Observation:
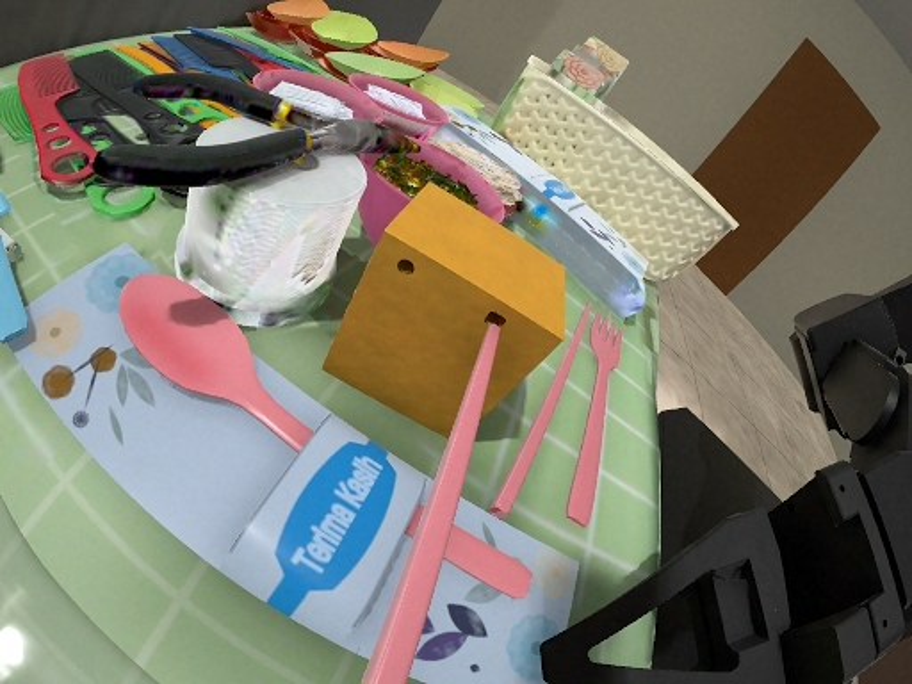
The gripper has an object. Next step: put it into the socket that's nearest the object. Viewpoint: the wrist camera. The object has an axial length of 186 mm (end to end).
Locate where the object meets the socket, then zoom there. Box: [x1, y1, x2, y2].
[420, 240, 600, 420]
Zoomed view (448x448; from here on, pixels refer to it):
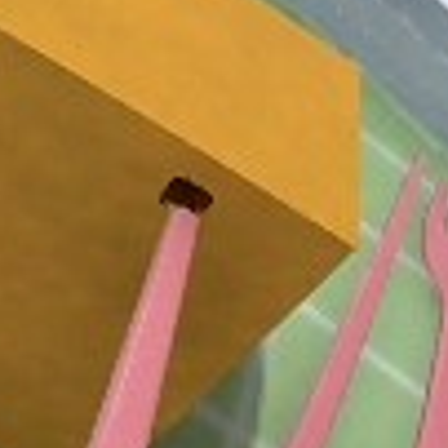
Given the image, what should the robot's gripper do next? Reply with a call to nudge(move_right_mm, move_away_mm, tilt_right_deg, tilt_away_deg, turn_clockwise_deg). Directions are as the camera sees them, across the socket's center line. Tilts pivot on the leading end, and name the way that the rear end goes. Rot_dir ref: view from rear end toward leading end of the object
nudge(-0.2, -2.6, 1, 0, 0)
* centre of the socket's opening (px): [185, 199]
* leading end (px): [183, 220]
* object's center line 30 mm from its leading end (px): [124, 421]
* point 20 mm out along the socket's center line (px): [154, 323]
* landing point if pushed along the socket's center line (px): [183, 218]
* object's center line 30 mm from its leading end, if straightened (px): [131, 424]
